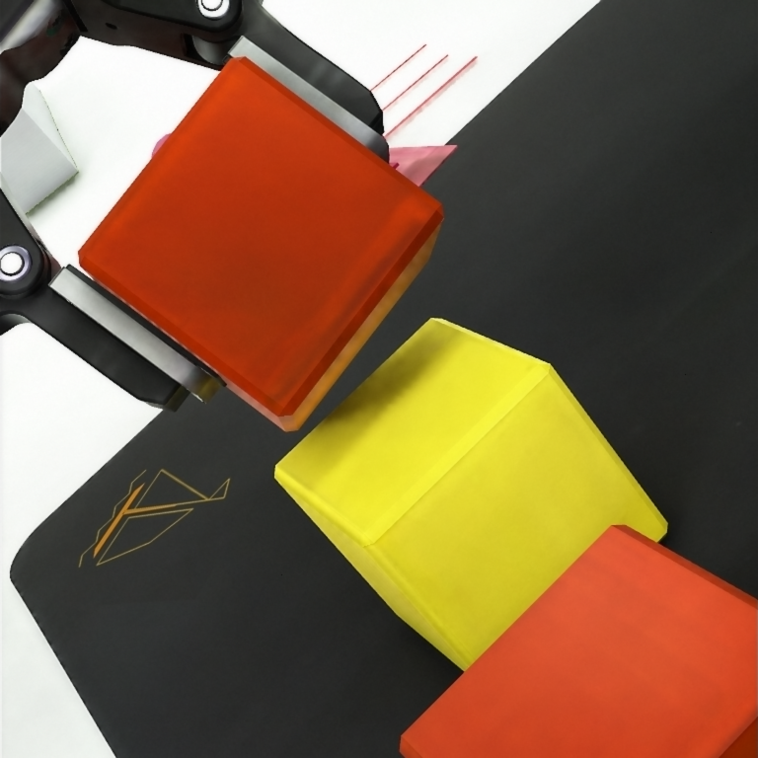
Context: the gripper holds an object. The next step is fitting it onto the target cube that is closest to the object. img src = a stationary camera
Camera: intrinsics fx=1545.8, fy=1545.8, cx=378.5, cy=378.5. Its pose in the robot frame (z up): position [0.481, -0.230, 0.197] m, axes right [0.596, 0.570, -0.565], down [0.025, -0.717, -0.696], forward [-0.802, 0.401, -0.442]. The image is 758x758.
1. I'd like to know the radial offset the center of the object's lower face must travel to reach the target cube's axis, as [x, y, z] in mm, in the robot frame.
[3.8, -8.1, 0.0]

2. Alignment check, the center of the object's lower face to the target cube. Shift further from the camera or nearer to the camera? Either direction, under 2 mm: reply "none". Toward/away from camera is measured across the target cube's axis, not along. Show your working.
Leading end at (366, 331), target cube at (399, 417)
Gap along the axis ≈ 16.0 mm
Pushed straight on, it lands at (411, 387)
Its miss has a component of 16.3 px further from the camera
Scale that way ≈ 2.3 px/mm
Offset = 16.3 / 2.3 = 7.1 mm
So: Nearer

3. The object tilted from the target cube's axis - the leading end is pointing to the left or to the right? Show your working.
Leading end at (366, 331)
30 mm back along its center line: (246, 240)
If it were straight, that would be at (276, 219)
The difference has a component of 36.7 px to the left
At about 5.13 px/mm, that's 36.7 / 5.13 = 7.2 mm
Its tail end leans asin(7.2 / 30) = 14° that way, so its leading end points to the right
So: Right

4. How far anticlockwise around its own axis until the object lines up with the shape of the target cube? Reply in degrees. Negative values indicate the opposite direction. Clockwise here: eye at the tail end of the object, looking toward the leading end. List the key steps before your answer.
Across its leading end, its midline runs from (290, 429) to (440, 234)
Matched to the target cube, that would run from (290, 429) to (440, 235)
So it's rolled about 2° clockwise
So: 2

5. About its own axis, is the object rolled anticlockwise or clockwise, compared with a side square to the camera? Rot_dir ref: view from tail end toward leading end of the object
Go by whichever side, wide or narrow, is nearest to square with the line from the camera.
Anticlockwise

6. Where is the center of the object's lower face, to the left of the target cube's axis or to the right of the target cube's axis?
Right

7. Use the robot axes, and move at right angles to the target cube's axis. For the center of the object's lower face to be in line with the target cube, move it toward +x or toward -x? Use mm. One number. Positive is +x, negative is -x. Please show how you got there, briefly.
Move to the right ≈ -5.5 mm, along [0.45, 0.89, 0.00]
Move further from the camera ≈ -7.1 mm, along [-0.89, 0.45, 0.00]
x: -5.5 × 0.45 + -7.1 × -0.89 = 3.8 mm
So: 3.8

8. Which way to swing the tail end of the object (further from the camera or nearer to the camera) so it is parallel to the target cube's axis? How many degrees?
Nearer, 28°

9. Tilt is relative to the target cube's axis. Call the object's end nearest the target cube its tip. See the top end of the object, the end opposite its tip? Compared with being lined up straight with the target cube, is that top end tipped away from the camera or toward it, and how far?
Away from the camera, 28 degrees.

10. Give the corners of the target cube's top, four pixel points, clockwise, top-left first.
(269, 467), (433, 312), (546, 360), (360, 540)

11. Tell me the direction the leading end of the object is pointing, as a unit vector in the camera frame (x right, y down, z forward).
[0.80, 0.60, -0.03]

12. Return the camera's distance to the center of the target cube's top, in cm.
30.8 cm

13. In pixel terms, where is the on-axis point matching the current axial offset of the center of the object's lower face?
(353, 360)
